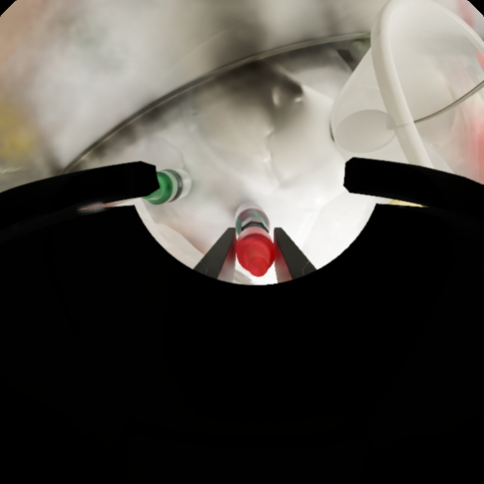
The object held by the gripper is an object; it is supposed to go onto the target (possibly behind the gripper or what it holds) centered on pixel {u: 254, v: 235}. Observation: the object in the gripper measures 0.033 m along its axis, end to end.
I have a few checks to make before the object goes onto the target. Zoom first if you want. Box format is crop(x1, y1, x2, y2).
crop(200, 200, 300, 300)
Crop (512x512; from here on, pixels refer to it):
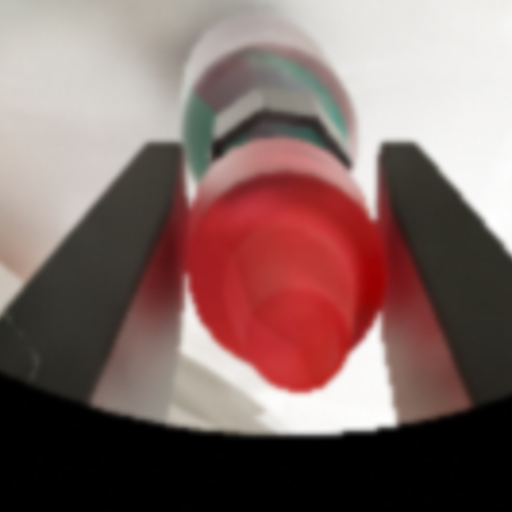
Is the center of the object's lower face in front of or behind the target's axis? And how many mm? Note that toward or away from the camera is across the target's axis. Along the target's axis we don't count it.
5 mm behind
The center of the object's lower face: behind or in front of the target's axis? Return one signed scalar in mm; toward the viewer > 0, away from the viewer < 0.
-5
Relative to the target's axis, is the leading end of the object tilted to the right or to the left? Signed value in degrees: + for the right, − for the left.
1
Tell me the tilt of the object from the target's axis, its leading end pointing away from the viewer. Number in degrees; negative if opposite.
1
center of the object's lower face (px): (280, 230)
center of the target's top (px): (277, 181)
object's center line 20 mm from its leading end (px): (282, 291)
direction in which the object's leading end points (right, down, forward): [0.04, -0.28, 0.96]
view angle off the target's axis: 16°
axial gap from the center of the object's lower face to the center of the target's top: 2 mm
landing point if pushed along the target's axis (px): (279, 224)
